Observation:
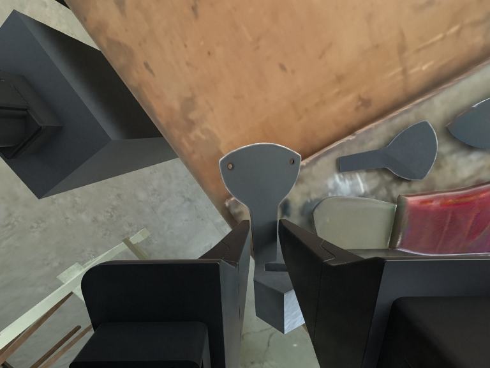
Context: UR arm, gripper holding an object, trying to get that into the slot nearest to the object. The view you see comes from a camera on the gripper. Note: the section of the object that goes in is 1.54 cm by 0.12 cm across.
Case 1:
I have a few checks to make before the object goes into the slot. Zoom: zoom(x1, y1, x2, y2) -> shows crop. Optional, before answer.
zoom(200, 180, 330, 310)
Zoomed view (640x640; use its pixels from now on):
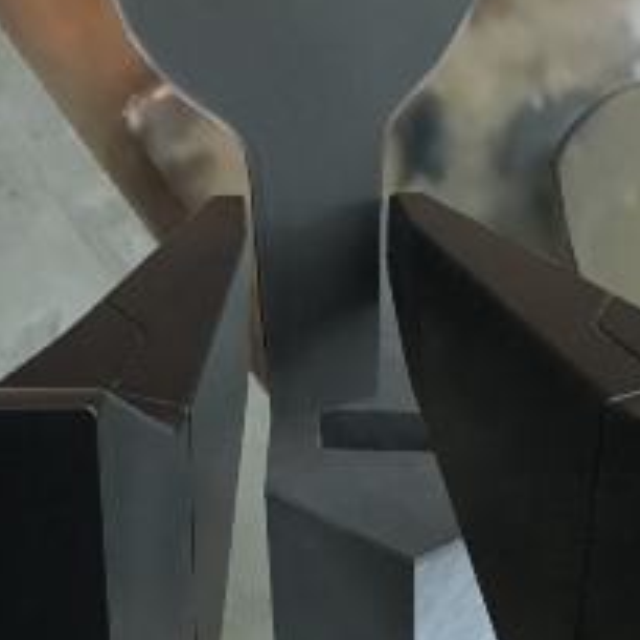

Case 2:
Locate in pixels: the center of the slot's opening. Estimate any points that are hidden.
(401, 430)

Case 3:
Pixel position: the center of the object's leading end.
(325, 409)

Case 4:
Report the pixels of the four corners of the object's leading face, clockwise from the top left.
(270, 419), (374, 394), (378, 399), (273, 424)

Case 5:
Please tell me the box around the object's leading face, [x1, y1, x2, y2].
[270, 394, 378, 424]

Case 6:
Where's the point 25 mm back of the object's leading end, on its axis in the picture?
(317, 225)

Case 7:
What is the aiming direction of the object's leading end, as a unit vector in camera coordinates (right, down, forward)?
[0.06, 0.98, 0.20]

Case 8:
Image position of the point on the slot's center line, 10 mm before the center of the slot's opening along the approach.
(400, 365)

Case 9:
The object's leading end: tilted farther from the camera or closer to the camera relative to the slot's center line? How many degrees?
5° closer

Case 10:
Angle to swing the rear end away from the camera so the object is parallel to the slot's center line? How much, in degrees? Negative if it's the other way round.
-5

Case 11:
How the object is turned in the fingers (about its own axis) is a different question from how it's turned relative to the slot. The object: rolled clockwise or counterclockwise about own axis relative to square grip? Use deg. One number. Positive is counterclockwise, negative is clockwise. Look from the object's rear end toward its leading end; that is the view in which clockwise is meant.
16

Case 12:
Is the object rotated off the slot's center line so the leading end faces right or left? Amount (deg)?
0°

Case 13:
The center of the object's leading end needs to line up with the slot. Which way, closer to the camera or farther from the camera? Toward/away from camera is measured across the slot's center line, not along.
Farther

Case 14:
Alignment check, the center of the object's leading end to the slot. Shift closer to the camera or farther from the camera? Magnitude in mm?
3 mm farther

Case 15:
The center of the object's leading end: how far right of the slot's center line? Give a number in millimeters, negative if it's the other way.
-10

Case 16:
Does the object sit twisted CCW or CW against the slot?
It sits twisted 23° CCW.

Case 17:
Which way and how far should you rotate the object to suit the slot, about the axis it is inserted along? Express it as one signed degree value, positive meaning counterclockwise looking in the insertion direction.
-23°
